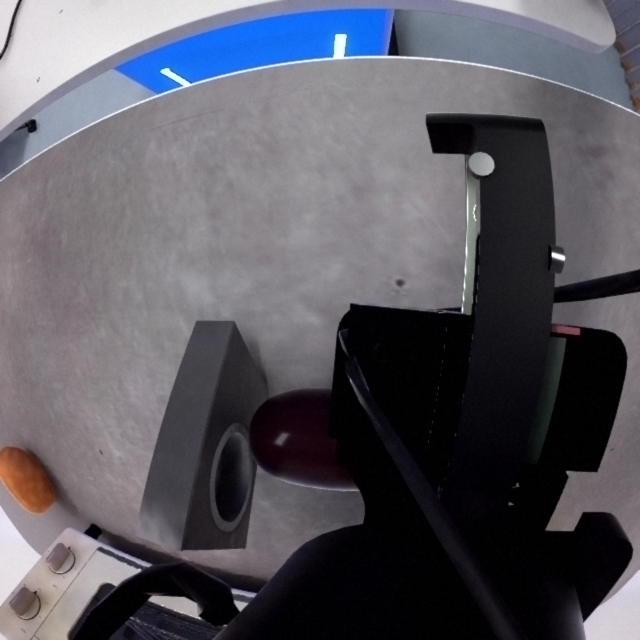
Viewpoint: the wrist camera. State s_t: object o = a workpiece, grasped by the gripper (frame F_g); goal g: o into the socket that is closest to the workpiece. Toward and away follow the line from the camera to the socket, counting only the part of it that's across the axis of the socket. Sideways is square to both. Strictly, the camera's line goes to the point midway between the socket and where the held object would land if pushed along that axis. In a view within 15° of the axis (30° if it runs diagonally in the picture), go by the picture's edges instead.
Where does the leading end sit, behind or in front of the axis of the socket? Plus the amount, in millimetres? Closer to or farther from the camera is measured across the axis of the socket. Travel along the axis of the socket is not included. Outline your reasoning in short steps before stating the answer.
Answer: Leading end at (251, 430), socket at (234, 477)
Gap along the axis ≈ 4.1 mm
Pushed straight in, it lands at (242, 429)
Its miss has a component of 3.2 px away from the viewer
Scale that way ≈ 0.81 px/mm
Offset = 3.2 / 0.81 = 4.0 mm
Answer: Behind, 4.0 mm
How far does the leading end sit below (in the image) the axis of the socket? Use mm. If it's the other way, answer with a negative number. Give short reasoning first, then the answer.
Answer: Leading end at (251, 430), socket at (234, 477)
Gap along the axis ≈ 4.1 mm
Pushed straight in, it lands at (242, 429)
Its miss has a component of 49.5 px toward the top of the picture
Scale that way ≈ 2.27 px/mm
Offset = 49.5 / 2.27 = 21.8 mm
Answer: -21.8
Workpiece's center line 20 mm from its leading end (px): (295, 437)
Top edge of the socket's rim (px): (238, 432)
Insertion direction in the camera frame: [-0.99, 0.00, 0.12]
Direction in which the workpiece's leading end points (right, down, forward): [-0.99, -0.08, 0.14]
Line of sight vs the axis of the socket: 69°
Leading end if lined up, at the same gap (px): (243, 479)
